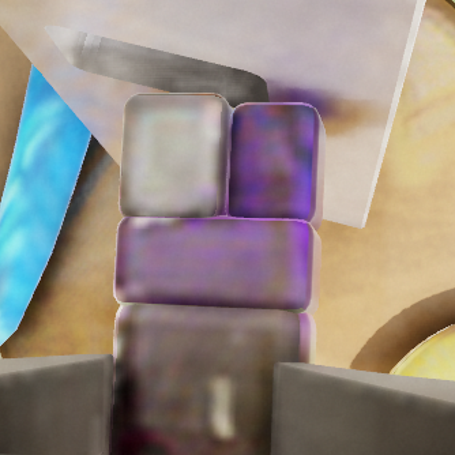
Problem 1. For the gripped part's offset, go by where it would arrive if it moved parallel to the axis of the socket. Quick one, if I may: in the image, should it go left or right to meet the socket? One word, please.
left

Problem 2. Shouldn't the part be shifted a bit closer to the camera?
No

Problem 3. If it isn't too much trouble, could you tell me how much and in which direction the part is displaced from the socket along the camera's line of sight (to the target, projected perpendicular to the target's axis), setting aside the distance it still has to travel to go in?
1 mm toward the camera

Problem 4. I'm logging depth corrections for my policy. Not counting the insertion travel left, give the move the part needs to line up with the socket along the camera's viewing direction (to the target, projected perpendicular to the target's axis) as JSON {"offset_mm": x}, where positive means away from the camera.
{"offset_mm": 1}

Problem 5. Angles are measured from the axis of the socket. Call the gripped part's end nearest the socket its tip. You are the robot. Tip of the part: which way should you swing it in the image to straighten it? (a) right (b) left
a

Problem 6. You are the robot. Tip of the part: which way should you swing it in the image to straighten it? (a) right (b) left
a

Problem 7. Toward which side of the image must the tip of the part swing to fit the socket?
Right
